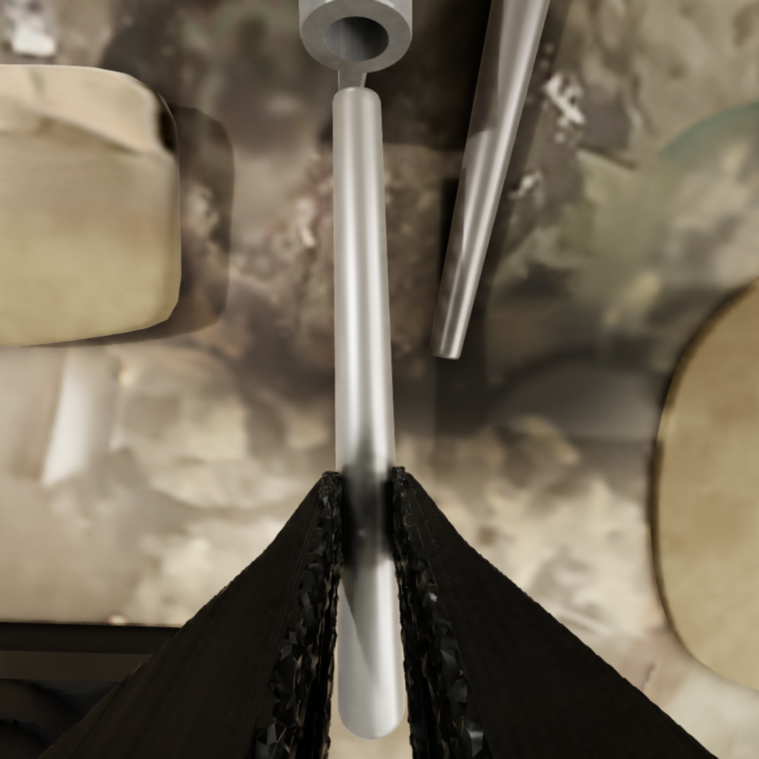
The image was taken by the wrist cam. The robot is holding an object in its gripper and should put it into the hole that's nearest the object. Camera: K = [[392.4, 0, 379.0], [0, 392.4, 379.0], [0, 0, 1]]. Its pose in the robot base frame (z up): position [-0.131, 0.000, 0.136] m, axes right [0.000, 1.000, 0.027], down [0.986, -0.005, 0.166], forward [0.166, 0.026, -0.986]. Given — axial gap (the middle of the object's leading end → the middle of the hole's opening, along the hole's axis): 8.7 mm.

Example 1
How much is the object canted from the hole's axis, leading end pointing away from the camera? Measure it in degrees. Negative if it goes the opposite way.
1
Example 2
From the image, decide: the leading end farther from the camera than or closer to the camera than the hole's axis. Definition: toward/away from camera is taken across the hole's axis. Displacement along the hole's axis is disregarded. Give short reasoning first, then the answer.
Leading end at (356, 98), hole at (356, 40)
Gap along the axis ≈ 8.7 mm
Pushed straight in, it lands at (355, 53)
Its miss has a component of 12.5 px farther from the camera
Scale that way ≈ 3.22 px/mm
Offset = 12.5 / 3.22 = 3.9 mm
=> farther
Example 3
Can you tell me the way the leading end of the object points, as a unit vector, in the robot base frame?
[-1.00, -0.02, -0.01]
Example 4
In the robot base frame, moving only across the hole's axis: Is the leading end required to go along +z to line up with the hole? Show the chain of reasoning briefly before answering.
Move right ≈ 0.2 mm, along [-0.01, 1.00, -0.02]
Move farther from the camera ≈ -3.9 mm, along [0.00, -0.02, -1.00]
z: 0.2 × -0.02 + -3.9 × -1.0 = 3.9 mm
=> yes
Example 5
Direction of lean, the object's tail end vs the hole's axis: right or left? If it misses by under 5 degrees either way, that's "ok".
ok
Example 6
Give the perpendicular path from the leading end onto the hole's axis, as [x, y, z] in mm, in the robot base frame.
[0.0, 0.3, 3.9]
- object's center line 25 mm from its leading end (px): (359, 219)
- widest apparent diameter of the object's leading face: 48 px
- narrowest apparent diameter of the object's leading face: 27 px
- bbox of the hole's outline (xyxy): [323, 16, 388, 61]
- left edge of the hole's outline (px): (323, 40)
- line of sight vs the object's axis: 63 degrees
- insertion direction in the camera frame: [-0.01, -0.99, -0.17]
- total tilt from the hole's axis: 1 degree
